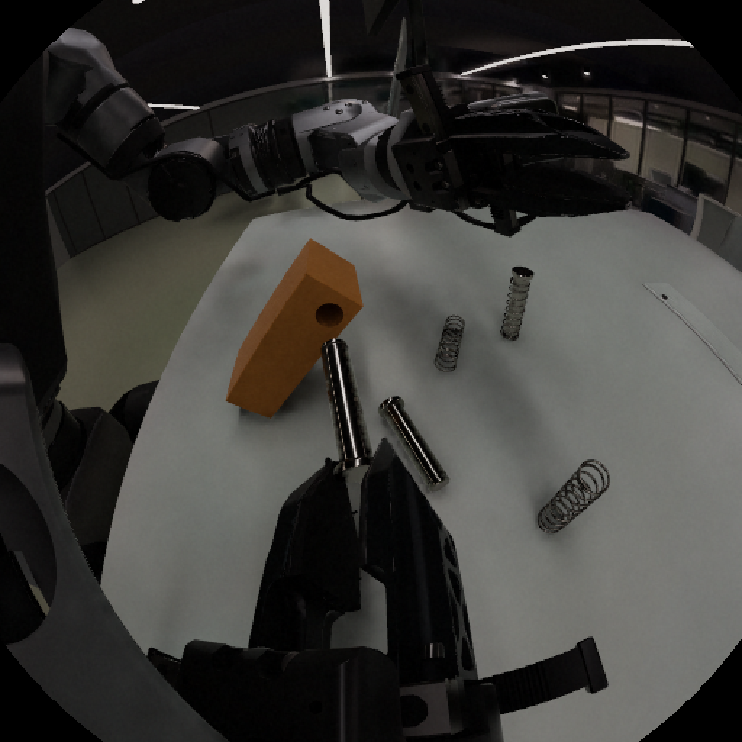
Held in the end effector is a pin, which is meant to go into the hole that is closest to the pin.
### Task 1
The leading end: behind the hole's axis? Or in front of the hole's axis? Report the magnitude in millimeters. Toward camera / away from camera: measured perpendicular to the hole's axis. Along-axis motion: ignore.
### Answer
2 mm behind

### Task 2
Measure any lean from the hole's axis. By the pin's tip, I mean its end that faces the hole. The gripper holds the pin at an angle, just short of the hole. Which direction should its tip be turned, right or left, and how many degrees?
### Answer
Right, 5.0 degrees

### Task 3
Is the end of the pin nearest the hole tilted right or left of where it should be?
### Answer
left

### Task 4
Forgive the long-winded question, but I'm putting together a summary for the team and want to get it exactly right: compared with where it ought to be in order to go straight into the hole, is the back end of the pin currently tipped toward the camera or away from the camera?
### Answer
Away

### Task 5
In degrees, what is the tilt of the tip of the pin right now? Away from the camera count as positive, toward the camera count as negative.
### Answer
-9.2°
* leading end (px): [334, 347]
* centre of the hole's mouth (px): [329, 315]
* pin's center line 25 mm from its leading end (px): [343, 394]
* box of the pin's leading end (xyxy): [320, 337, 347, 356]
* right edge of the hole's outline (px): [343, 314]
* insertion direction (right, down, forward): [-0.13, -0.68, 0.72]
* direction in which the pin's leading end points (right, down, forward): [-0.21, -0.78, 0.59]
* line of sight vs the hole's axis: 32.8°
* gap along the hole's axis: 23 mm
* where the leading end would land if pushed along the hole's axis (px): [332, 318]
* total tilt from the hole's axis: 10.4°
